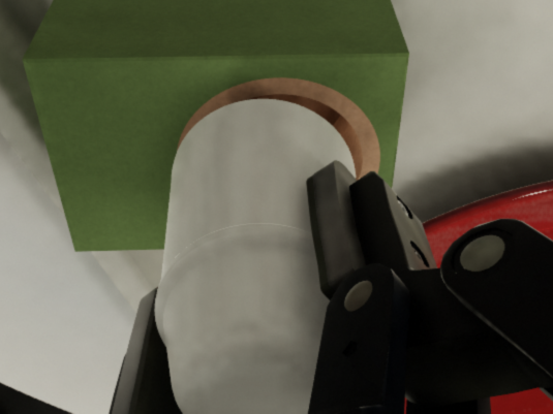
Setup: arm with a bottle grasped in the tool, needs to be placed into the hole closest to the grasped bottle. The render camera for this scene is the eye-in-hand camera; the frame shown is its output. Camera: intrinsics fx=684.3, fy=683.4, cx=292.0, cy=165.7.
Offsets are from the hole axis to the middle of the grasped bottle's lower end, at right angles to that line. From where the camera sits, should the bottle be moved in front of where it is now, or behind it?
behind
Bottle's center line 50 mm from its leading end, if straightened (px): (266, 347)
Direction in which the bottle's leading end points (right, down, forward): [-0.02, -0.50, 0.87]
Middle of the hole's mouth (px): (278, 165)

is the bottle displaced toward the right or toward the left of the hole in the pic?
toward the left

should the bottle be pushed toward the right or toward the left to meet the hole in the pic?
toward the right

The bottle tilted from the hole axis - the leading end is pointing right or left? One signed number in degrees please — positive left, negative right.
-1

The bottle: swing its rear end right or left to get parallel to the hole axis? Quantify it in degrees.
Right, 1°
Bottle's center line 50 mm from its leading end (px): (261, 320)

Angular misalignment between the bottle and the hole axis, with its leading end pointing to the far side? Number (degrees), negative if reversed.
9

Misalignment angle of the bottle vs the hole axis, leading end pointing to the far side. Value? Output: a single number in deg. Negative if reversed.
9
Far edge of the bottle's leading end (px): (266, 253)
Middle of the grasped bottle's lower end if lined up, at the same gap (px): (280, 207)
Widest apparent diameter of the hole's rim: 168 px
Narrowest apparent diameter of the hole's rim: 131 px
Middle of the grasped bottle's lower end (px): (264, 181)
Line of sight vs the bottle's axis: 31°
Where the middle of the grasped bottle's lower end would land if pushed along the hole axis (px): (263, 139)
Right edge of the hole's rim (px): (362, 162)
